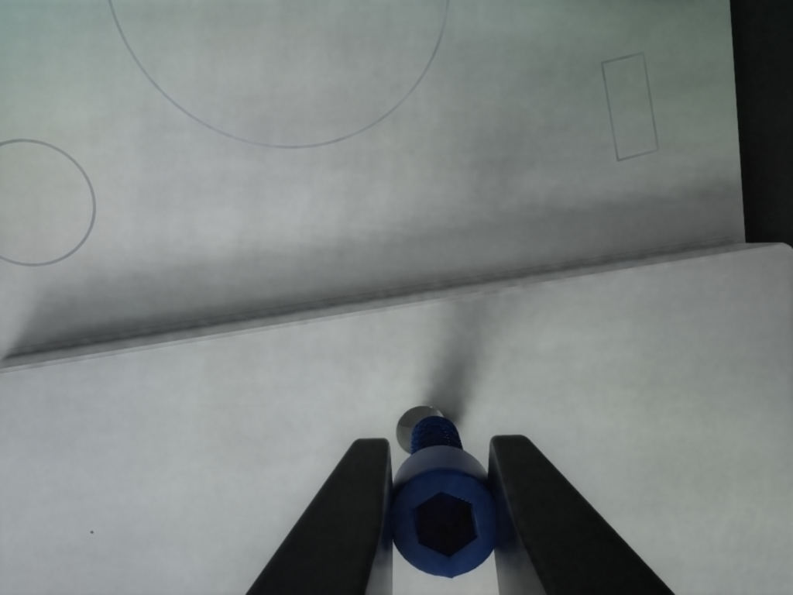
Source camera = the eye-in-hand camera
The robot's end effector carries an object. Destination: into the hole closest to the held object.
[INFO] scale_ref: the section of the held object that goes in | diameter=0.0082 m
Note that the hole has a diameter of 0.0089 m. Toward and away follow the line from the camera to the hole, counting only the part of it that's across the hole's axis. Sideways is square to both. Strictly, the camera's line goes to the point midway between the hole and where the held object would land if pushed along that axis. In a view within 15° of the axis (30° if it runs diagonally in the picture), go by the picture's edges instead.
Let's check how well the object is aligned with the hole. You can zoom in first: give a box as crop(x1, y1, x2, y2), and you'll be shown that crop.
crop(330, 360, 520, 550)
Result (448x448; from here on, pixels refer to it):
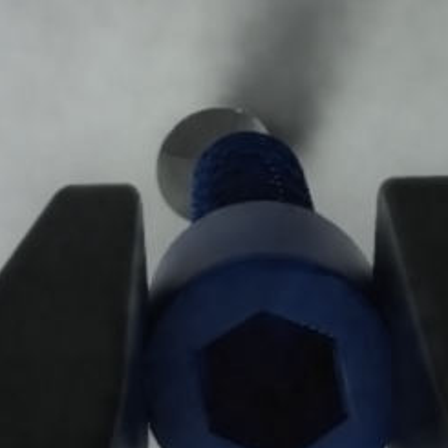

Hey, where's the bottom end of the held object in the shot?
(248, 184)

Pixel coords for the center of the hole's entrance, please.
(217, 167)

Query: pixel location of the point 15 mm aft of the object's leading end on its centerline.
(257, 268)

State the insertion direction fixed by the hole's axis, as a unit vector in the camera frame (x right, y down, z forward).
[-0.12, -0.09, 0.99]

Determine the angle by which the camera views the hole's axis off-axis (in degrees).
23

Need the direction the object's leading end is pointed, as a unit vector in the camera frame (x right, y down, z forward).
[0.04, -0.05, 1.00]

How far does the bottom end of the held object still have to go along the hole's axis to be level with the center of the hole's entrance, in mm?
3.3 mm

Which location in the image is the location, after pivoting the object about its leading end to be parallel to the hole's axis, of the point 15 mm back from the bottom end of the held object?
(296, 280)

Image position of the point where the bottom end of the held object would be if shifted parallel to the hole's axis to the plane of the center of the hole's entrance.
(239, 168)

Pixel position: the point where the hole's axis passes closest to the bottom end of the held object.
(225, 184)

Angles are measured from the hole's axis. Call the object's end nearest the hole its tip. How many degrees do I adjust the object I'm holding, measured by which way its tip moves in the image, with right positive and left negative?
-7°

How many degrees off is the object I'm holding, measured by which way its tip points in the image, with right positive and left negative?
7°

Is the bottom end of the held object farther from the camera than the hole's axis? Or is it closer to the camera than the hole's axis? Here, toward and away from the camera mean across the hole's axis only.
Farther

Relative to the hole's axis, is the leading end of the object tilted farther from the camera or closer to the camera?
Farther

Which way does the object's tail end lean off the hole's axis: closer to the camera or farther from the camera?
Closer

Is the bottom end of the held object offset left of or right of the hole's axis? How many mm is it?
1.5 mm right

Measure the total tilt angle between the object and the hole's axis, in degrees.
9
